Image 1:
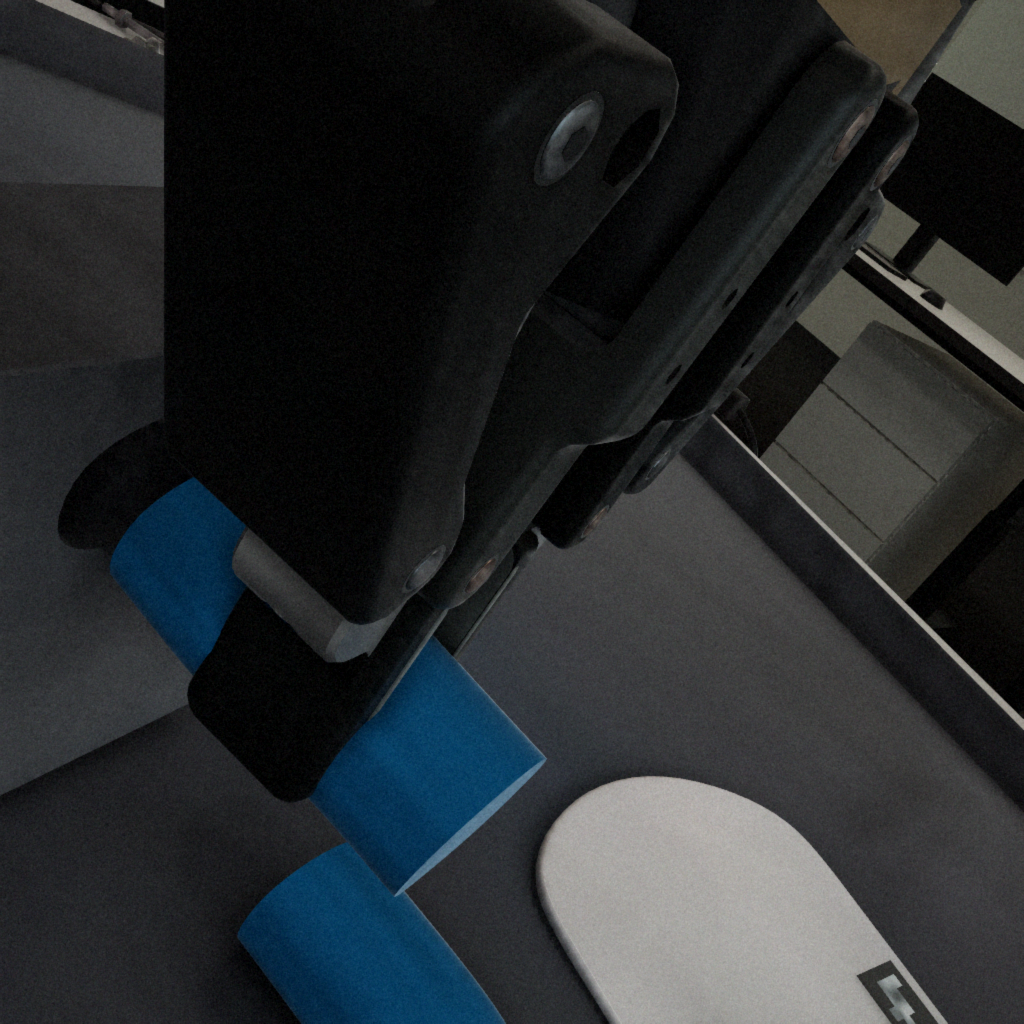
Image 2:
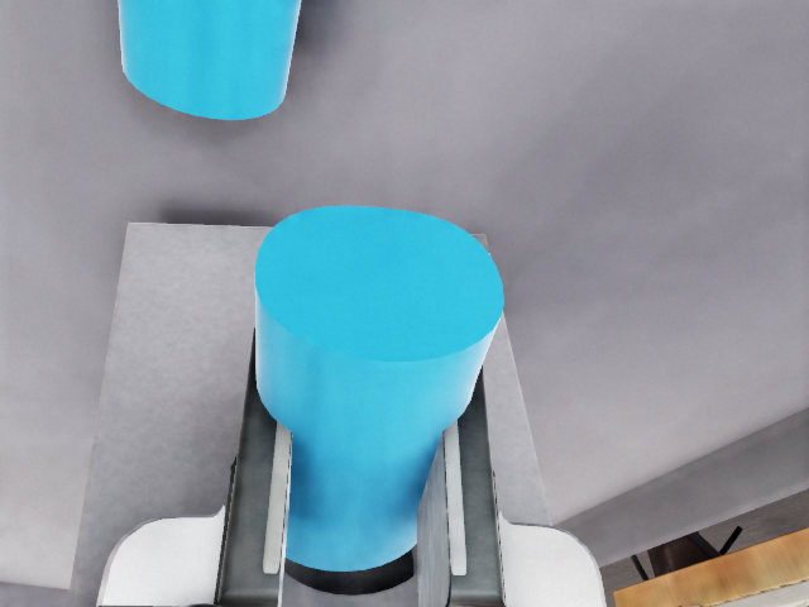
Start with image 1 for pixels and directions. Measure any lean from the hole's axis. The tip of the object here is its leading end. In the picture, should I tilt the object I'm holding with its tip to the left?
Yes

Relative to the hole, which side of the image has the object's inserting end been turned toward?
Right

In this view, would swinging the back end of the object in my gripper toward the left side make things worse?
Yes

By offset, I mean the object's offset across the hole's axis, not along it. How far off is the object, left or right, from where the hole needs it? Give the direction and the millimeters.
0.8 mm right

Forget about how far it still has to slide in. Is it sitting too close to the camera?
No

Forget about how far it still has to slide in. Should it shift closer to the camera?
Yes

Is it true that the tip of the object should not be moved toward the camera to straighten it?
Yes

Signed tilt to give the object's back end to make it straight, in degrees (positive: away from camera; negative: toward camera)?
-3°
